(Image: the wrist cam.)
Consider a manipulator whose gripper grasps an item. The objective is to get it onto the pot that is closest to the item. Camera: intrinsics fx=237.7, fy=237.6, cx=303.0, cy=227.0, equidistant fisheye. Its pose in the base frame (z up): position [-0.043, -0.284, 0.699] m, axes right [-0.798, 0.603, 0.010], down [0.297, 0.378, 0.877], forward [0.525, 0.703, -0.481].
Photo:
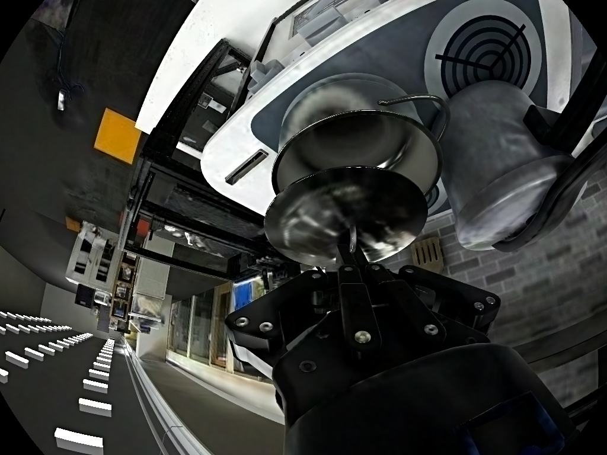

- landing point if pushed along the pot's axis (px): [344, 204]
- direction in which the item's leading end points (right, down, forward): [0.00, -0.81, 0.58]
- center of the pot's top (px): [360, 184]
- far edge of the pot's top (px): [363, 225]
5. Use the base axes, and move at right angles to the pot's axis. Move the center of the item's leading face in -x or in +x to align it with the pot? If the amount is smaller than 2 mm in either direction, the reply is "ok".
-x
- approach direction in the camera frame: [-0.01, -0.88, 0.48]
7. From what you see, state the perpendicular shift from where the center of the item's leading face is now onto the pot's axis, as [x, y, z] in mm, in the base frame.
[-21.0, -15.7, 0.0]
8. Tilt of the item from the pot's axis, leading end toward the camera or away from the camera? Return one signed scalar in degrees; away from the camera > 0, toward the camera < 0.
7
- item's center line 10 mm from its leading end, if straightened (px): [348, 241]
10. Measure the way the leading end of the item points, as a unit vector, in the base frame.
[0.07, 0.10, -0.99]
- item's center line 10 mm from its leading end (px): [349, 241]
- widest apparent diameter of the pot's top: 173 px
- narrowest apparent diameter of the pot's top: 114 px
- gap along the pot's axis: 0.0220 m
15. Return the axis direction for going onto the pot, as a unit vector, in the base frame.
[0.00, 0.00, -1.00]
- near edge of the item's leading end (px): [334, 166]
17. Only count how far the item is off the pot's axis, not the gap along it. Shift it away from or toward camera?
Toward
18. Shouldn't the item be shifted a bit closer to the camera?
Yes
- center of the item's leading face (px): [347, 229]
